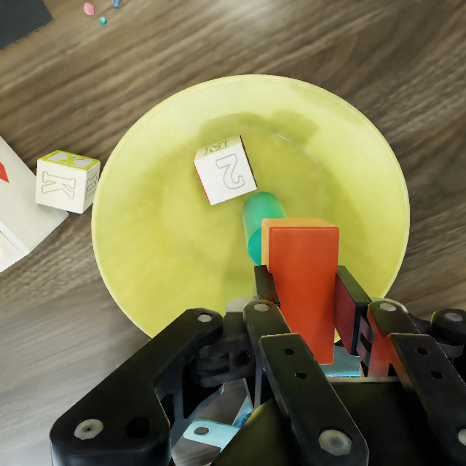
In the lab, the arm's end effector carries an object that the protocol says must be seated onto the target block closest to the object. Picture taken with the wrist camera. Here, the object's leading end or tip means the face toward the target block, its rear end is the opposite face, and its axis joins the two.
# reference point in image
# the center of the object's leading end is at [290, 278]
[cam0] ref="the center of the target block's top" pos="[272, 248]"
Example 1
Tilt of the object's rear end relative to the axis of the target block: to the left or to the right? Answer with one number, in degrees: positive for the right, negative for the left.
4
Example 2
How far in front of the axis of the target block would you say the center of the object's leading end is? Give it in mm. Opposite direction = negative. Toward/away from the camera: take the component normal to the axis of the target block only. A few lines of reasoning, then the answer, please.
Leading end at [290, 278], target block at [272, 248]
Gap along the axis ≈ 31.3 mm
Pushed straight on, it lands at [280, 250]
Its miss has a component of 4.8 px away from the viewer
Scale that way ≈ 1.58 px/mm
Offset = 4.8 / 1.58 = 3.0 mm
Final answer: -3.0
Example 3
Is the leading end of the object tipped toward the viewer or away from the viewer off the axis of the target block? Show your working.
If it were straight, the object would be seen about 32° from end-on
It's seen about 18° from end-on
Its rear end leans 32 - 18 = 14° toward the viewer, so its leading end points away from the viewer
Final answer: away
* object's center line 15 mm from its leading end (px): [295, 287]
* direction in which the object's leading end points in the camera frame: [-0.02, -0.15, 0.99]
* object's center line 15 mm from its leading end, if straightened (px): [295, 295]
